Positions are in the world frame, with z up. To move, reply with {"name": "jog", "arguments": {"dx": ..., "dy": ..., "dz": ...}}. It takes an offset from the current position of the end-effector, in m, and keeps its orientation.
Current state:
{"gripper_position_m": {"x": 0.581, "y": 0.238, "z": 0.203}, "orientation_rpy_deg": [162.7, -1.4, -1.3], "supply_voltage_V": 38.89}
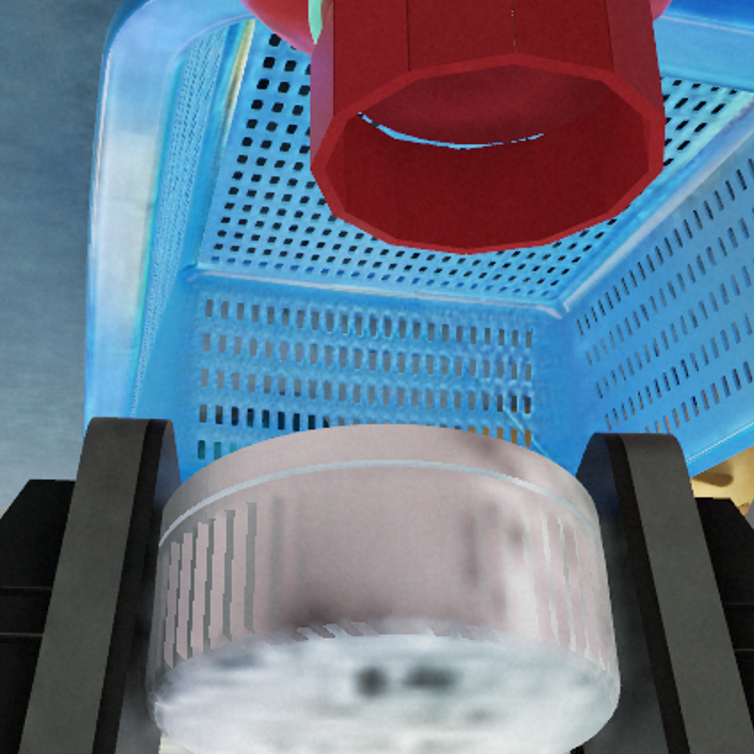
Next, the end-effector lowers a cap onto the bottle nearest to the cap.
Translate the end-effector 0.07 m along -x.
{"name": "jog", "arguments": {"dx": -0.070, "dy": 0.000, "dz": 0.000}}
